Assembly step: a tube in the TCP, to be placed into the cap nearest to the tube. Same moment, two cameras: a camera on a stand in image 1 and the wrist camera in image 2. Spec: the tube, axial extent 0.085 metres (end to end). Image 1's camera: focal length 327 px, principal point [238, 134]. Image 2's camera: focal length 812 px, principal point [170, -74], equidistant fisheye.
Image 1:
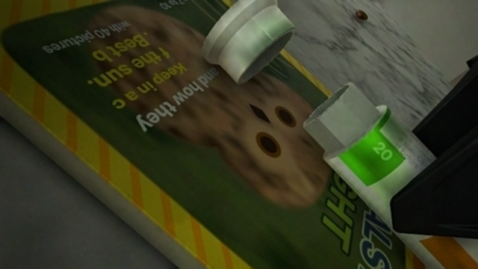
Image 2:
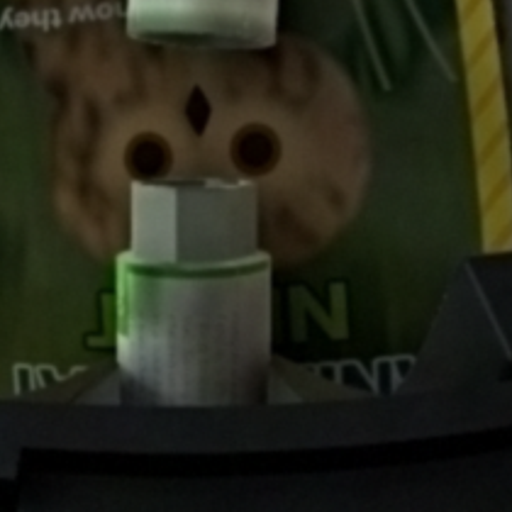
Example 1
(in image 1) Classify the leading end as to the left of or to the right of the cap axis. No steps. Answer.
right

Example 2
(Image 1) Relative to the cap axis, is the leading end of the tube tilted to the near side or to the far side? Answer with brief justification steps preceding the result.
Leading end at [326, 104]
50 mm back along its center line: [422, 204]
If it were straight, that would be at [423, 209]
The difference has a component of 4.8 px to the far side
At about 1.33 px/mm, that's 4.8 / 1.33 = 3.6 mm
Its rear end leans asin(3.6 / 50) = 4° that way, so its leading end points to the near side
Answer: near side

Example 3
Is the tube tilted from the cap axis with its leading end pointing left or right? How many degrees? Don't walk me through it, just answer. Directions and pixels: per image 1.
left, 1°
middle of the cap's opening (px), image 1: [266, 57]
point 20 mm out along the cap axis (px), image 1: [303, 97]
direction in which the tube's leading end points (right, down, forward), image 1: [-0.69, -0.72, -0.01]
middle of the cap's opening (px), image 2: [200, 40]
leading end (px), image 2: [193, 182]
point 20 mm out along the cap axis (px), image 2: [193, 143]
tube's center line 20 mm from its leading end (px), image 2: [193, 286]
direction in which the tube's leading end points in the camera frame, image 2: [0.00, -0.97, 0.24]
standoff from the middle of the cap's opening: 27.3 mm
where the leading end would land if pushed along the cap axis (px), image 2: [203, 38]
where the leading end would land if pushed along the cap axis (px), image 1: [275, 48]
